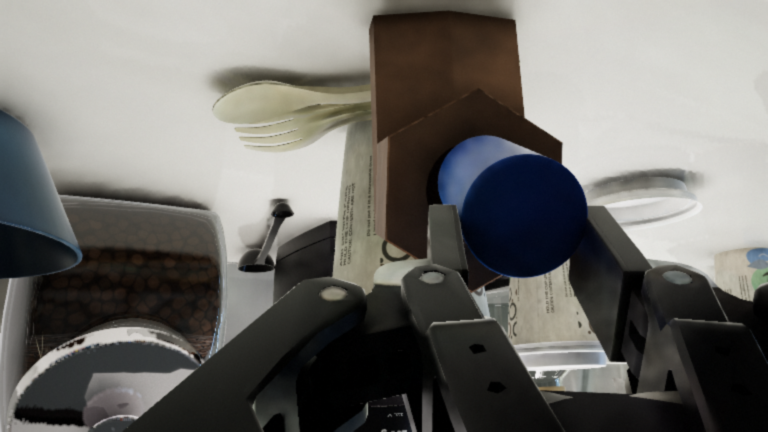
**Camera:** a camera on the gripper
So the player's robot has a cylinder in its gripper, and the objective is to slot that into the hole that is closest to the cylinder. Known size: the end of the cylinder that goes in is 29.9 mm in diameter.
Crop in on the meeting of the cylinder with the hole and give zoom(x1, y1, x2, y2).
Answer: zoom(370, 60, 580, 270)
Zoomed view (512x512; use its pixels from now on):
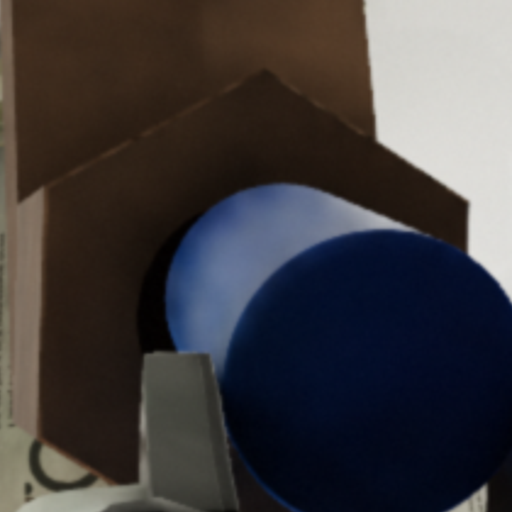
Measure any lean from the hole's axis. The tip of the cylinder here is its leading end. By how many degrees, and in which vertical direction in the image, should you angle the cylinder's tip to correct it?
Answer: 9° down
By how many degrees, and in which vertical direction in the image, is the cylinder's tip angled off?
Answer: 9° up
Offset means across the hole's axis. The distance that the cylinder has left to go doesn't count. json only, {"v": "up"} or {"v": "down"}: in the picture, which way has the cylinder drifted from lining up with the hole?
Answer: {"v": "up"}
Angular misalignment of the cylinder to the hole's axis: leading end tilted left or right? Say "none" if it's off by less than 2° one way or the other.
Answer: right
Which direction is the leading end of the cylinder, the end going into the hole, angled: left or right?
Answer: right
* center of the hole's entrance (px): (256, 319)
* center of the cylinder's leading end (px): (278, 297)
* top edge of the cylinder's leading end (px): (281, 183)
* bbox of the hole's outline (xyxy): [137, 198, 374, 439]
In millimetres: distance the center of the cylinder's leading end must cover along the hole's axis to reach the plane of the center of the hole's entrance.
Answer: Hard to tell from nearly end-on: probably 0 to 22 mm. A look from the side would settle it.
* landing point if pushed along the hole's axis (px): (267, 297)
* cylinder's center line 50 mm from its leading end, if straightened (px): (402, 291)
